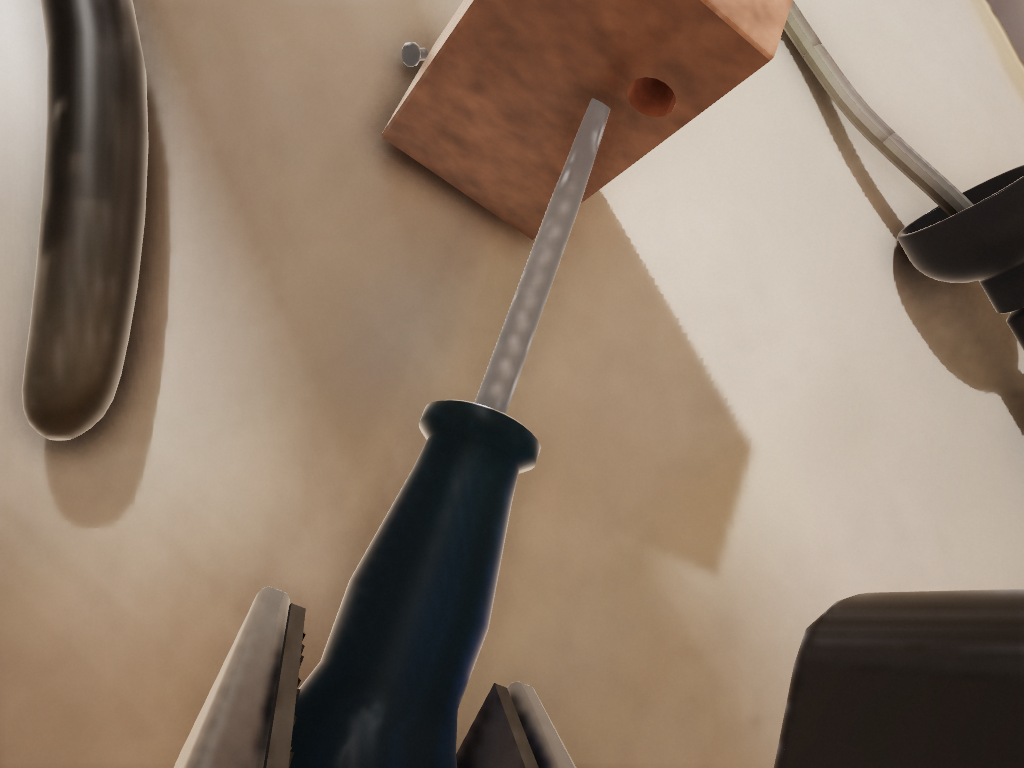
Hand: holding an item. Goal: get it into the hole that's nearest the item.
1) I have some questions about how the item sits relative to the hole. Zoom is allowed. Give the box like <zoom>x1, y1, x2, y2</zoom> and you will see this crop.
<zoom>470, 50, 710, 290</zoom>
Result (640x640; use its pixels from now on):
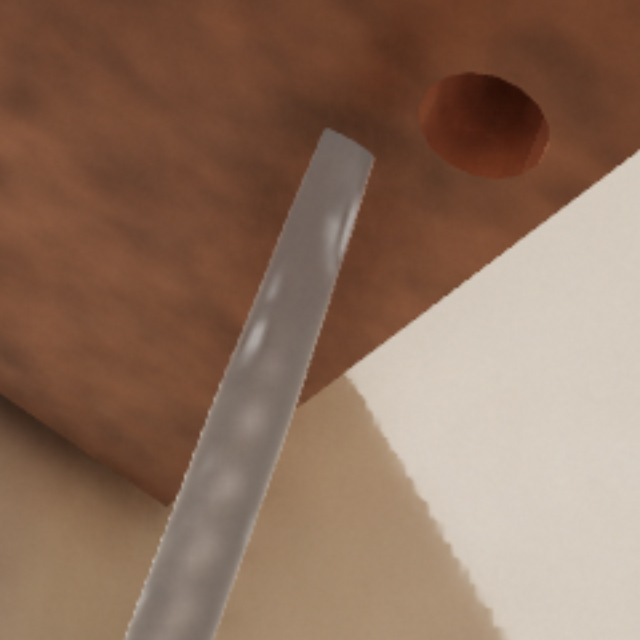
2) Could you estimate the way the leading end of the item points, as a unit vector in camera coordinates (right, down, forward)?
[0.31, -0.87, 0.39]
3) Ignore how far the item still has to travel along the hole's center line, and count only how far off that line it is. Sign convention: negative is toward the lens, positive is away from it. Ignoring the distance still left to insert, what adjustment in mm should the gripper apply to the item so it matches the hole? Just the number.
-4
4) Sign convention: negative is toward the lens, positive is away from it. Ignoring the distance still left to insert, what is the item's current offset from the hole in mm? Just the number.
4
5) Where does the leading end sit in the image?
(349, 143)
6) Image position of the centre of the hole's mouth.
(483, 127)
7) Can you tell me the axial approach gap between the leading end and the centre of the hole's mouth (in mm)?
2 mm
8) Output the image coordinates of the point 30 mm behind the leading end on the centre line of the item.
(220, 496)
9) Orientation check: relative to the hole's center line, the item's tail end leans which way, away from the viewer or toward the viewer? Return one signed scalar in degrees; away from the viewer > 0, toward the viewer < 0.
+0.6
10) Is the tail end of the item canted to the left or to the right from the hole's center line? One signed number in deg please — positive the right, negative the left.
+3.1
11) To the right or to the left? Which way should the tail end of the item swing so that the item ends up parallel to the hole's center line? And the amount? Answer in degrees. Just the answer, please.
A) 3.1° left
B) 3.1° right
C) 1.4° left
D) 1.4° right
A
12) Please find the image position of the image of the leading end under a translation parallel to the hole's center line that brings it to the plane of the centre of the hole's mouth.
(359, 120)
